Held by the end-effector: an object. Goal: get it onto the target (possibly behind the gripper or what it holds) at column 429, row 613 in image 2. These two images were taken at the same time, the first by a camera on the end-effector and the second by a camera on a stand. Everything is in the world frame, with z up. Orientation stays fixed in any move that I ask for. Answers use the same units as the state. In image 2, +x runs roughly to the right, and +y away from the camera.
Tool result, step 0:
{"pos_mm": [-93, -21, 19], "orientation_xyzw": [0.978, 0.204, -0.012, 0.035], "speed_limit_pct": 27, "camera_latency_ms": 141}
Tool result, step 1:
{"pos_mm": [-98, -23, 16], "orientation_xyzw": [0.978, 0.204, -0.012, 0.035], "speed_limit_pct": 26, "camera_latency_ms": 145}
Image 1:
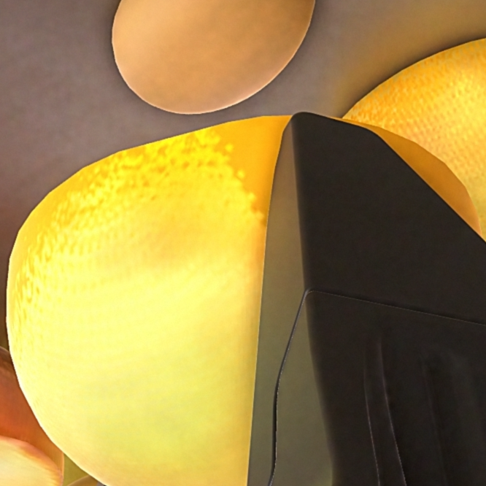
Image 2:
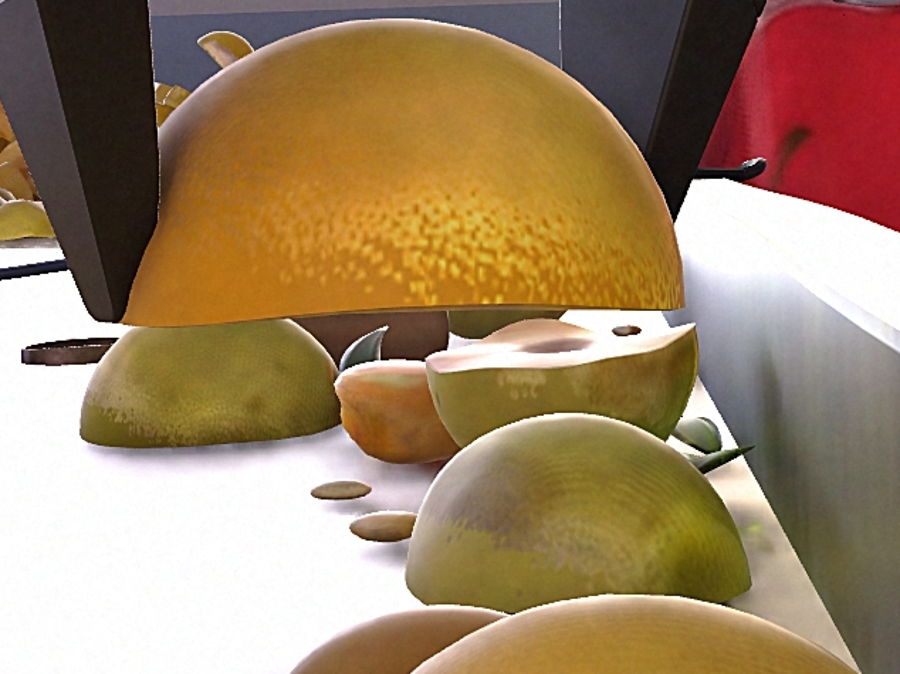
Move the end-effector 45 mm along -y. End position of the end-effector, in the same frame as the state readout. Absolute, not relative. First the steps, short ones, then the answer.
Now at [-98, -23, 16]
Move by [0, -45, 0]
x: -98 + 0 = -98
y: -23 - 45 = -68
z: 16 + 0 = 16
Answer: [-98, -68, 16]
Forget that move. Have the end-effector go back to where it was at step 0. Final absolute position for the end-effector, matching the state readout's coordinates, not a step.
[-93, -21, 19]
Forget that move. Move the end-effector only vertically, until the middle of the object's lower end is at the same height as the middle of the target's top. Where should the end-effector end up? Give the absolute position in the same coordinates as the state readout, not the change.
[-98, -23, -20]
